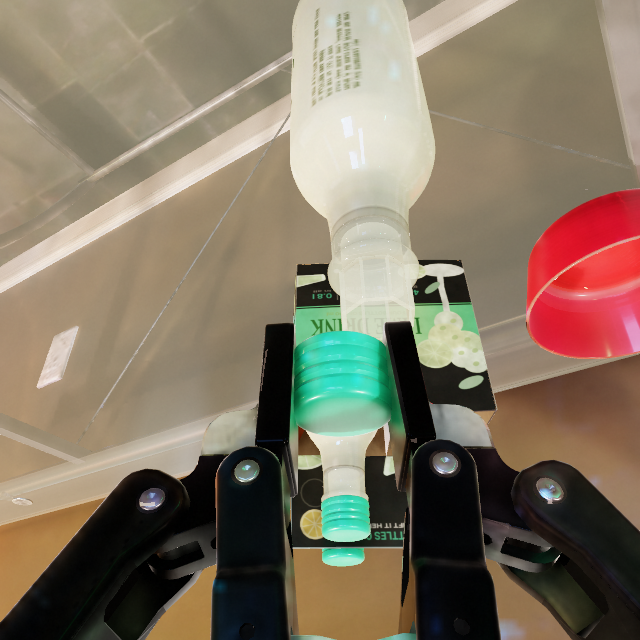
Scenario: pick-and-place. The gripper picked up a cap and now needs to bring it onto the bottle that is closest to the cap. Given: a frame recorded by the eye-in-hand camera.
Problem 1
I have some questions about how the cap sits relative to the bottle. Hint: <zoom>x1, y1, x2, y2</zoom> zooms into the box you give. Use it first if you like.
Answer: <zoom>210, 170, 490, 450</zoom>
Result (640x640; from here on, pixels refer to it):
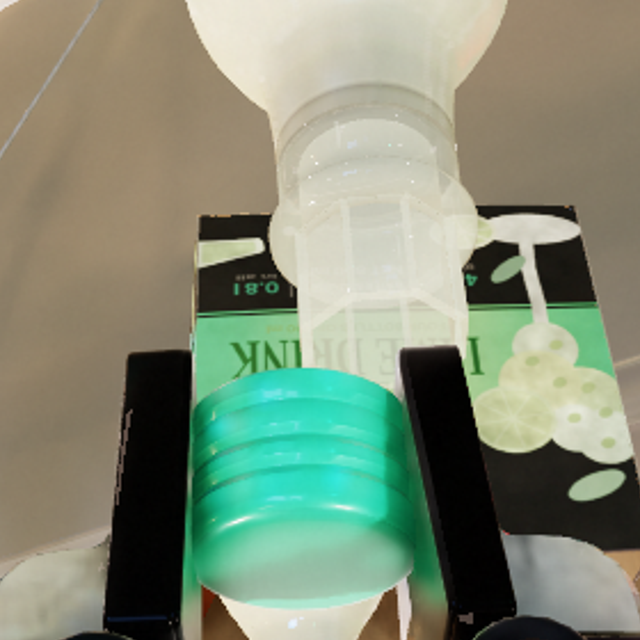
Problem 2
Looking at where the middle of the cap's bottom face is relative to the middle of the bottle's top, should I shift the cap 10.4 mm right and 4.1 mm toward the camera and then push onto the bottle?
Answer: Yes. It's already straight, so go ahead.
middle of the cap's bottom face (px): (297, 425)
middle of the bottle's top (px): (383, 343)
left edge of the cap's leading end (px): (185, 432)
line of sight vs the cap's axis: 58.5°
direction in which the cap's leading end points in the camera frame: [-0.01, -0.82, 0.58]
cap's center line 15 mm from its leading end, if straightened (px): (302, 544)
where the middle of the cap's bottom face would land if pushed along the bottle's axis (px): (295, 369)
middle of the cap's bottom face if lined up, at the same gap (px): (388, 400)
